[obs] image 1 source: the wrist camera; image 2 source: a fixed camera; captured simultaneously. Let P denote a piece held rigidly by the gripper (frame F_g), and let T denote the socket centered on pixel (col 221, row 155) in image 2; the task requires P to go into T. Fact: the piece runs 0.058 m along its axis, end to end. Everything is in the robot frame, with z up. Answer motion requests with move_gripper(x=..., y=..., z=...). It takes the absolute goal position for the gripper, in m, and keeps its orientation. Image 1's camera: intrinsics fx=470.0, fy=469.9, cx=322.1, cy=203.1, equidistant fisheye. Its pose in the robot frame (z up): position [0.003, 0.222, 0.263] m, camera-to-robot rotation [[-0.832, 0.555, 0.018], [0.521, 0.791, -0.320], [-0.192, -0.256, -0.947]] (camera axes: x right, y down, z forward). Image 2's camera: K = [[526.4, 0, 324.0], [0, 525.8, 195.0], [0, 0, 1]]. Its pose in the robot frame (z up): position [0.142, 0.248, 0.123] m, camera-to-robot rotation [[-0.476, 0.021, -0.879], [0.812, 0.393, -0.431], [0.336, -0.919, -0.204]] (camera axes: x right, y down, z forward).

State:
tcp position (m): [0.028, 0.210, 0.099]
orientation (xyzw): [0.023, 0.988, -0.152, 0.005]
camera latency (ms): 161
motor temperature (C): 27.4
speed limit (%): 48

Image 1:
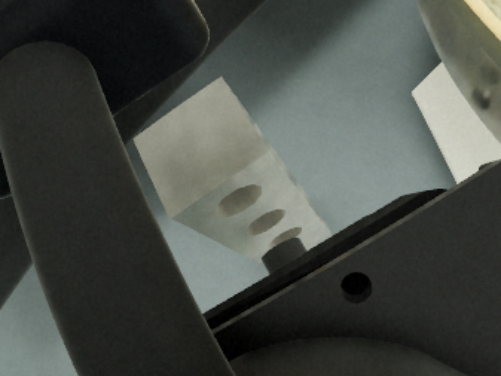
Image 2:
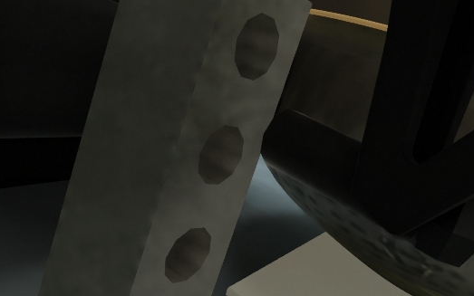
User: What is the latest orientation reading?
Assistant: [0.023, 0.988, -0.152, 0.005]
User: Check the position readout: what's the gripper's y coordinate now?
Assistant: 0.210 m
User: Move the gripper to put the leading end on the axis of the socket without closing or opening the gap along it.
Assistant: move_gripper(x=0.029, y=0.210, z=0.088)
